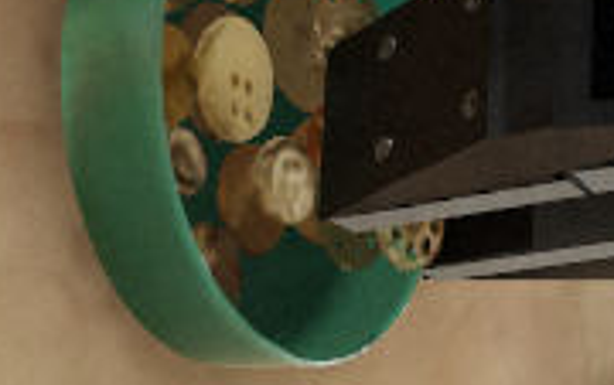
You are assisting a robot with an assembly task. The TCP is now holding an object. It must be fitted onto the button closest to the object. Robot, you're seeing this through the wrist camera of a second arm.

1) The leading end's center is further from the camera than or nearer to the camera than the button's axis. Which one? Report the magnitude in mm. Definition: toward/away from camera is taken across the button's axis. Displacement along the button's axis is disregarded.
4.4 mm nearer
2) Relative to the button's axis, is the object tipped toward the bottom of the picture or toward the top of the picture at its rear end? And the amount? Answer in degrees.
4.0° down
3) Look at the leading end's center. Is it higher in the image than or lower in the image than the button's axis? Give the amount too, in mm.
9.8 mm higher
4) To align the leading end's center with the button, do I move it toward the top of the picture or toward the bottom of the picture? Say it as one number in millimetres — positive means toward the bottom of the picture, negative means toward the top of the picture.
9.8
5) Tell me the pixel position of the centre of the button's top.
[212, 278]
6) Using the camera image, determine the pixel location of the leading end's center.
[351, 202]
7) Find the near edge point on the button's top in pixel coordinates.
[179, 281]
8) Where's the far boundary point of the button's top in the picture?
[244, 274]
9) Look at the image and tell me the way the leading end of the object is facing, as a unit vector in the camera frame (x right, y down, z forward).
[-0.80, -0.07, 0.59]
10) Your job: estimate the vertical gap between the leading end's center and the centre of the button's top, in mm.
30.0
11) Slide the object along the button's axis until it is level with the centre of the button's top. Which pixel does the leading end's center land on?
[191, 218]
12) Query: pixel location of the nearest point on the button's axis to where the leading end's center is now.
[371, 265]
